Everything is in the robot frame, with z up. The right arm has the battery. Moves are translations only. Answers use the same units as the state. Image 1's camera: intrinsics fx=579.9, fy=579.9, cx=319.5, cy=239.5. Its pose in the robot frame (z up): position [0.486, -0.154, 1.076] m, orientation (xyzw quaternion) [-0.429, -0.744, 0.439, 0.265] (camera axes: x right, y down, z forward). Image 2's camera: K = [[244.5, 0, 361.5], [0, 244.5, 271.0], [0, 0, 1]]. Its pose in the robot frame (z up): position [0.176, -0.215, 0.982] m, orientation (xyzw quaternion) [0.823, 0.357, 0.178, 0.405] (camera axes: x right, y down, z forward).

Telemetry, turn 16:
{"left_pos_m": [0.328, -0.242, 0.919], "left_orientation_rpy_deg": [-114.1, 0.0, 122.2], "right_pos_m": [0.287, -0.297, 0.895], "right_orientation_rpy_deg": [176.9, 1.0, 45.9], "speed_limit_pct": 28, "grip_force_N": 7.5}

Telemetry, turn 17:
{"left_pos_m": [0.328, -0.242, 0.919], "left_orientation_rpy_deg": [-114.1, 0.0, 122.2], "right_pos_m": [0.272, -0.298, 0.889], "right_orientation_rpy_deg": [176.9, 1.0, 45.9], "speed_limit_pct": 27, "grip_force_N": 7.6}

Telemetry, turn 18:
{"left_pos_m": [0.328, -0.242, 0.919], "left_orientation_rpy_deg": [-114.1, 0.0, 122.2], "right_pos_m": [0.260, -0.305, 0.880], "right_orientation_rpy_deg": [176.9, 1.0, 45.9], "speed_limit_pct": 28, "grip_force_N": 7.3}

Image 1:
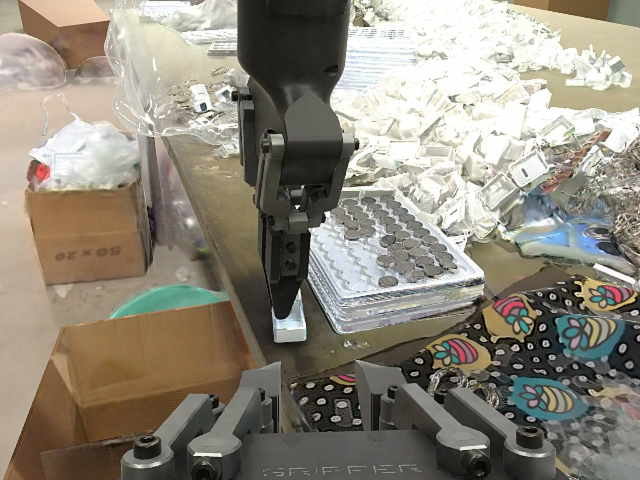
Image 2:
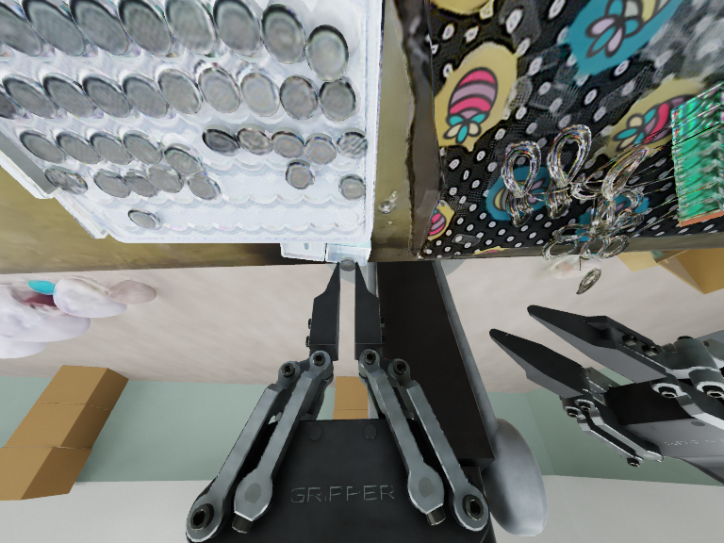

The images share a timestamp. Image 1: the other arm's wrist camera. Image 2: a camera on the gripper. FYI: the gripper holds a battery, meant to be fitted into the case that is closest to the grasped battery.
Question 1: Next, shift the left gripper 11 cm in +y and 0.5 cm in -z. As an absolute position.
[0.328, -0.132, 0.914]
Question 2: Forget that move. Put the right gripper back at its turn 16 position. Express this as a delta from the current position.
[0.027, 0.008, 0.015]
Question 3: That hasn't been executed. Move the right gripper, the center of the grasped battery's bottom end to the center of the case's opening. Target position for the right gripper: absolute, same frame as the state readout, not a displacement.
[0.257, -0.302, 0.877]
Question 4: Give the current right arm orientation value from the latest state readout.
[176.9, 1.0, 45.9]
